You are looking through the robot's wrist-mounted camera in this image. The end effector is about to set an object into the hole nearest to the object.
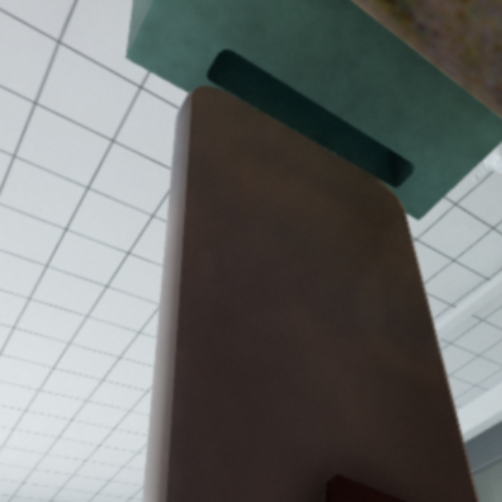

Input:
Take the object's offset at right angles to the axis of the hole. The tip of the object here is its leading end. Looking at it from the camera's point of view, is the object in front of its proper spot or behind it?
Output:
front
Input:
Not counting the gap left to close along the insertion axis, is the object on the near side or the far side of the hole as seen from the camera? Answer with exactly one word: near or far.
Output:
near
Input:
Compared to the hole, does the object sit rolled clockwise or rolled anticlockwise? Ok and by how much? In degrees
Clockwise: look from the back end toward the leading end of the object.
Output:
anticlockwise, 1°
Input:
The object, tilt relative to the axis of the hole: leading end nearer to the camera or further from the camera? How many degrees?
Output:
further, 4°
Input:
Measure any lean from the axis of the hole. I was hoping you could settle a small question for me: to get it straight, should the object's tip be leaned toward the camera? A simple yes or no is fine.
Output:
Yes
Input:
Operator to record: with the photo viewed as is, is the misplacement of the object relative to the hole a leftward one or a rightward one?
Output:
Leftward
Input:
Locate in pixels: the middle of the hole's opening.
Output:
(321, 126)
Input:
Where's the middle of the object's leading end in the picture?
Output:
(299, 148)
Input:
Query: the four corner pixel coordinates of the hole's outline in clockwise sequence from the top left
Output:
(223, 44), (418, 167), (396, 189), (203, 77)
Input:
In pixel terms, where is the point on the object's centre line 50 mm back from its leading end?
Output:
(311, 252)
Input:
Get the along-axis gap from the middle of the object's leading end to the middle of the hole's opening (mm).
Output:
14.2 mm
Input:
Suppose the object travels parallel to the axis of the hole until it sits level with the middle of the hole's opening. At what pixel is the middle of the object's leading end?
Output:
(296, 121)
